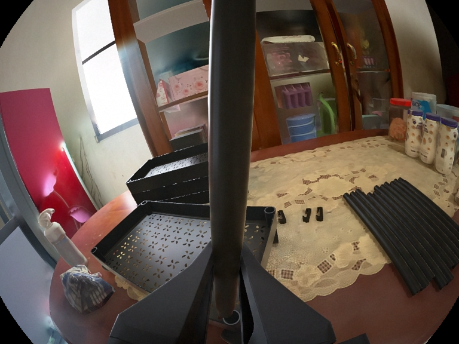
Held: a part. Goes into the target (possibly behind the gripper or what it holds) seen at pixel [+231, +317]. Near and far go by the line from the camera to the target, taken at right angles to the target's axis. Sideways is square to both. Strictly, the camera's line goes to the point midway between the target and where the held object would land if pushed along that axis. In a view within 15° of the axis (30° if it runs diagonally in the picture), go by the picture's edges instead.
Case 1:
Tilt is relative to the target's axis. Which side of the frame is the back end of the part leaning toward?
Right
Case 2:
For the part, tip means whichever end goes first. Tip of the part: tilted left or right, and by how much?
Left by 13°
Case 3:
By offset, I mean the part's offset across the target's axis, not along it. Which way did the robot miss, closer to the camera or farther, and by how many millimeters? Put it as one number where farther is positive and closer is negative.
+3.4 mm
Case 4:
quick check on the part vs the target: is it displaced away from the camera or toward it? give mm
away from the camera, 3.4 mm
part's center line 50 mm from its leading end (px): (225, 287)
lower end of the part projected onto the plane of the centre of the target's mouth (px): (228, 315)
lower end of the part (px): (225, 311)
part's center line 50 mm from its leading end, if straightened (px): (207, 288)
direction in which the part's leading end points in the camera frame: [-0.03, 0.92, 0.39]
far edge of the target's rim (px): (227, 312)
